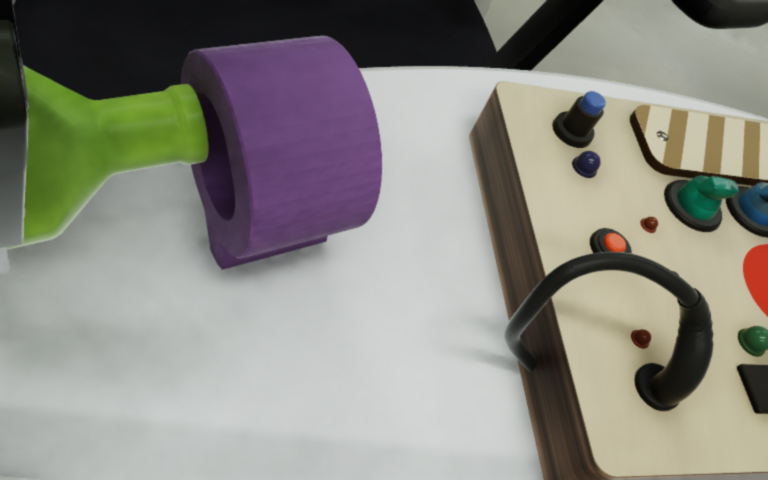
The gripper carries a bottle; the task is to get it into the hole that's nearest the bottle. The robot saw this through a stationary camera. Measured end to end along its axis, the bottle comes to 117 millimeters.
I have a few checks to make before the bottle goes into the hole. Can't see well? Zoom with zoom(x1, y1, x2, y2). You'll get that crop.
zoom(0, 0, 310, 310)
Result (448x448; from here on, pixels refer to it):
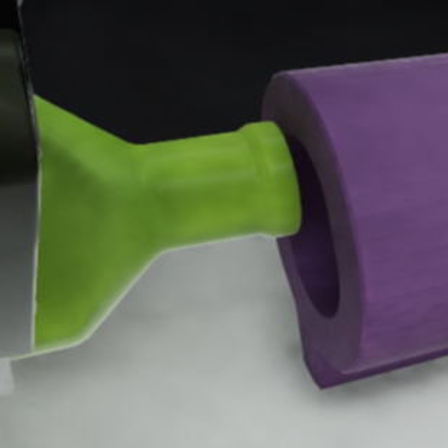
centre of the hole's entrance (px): (307, 228)
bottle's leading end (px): (283, 178)
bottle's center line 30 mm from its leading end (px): (111, 206)
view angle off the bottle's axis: 77.0°
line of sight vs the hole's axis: 75.6°
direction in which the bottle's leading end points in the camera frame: [0.86, -0.24, 0.44]
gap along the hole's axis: 1.9 mm
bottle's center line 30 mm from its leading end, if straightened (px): (111, 206)
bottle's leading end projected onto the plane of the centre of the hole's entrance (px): (293, 176)

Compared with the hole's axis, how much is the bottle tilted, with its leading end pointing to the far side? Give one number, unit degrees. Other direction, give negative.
-0.7
